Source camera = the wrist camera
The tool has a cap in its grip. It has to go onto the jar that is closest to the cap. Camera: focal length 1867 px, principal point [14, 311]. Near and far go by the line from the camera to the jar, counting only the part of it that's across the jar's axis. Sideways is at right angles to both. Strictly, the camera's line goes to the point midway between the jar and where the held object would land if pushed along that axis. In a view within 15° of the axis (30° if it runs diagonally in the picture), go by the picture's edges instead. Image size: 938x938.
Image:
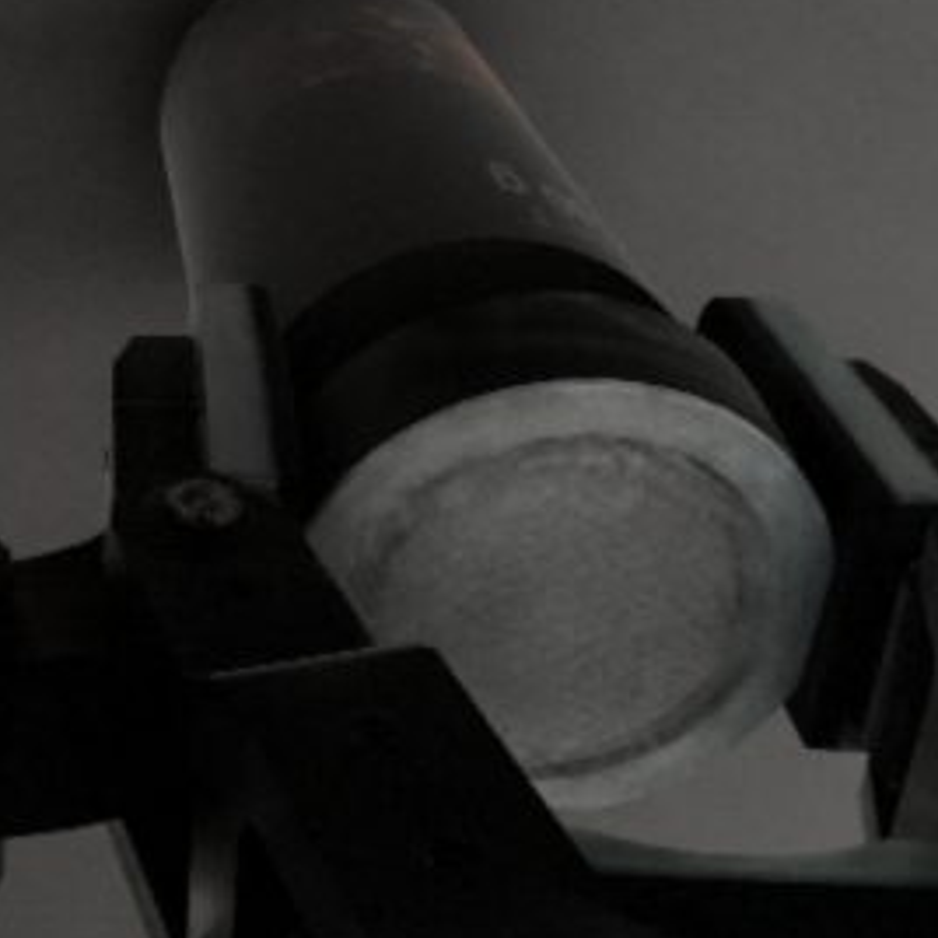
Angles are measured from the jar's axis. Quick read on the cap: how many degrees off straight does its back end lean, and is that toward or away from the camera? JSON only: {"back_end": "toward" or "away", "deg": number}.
{"back_end": "away", "deg": 5}
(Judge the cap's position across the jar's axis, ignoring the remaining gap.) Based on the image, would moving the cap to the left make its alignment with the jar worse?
No
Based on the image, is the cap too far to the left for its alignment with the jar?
No
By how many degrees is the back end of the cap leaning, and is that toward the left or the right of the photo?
3°, toward the left.
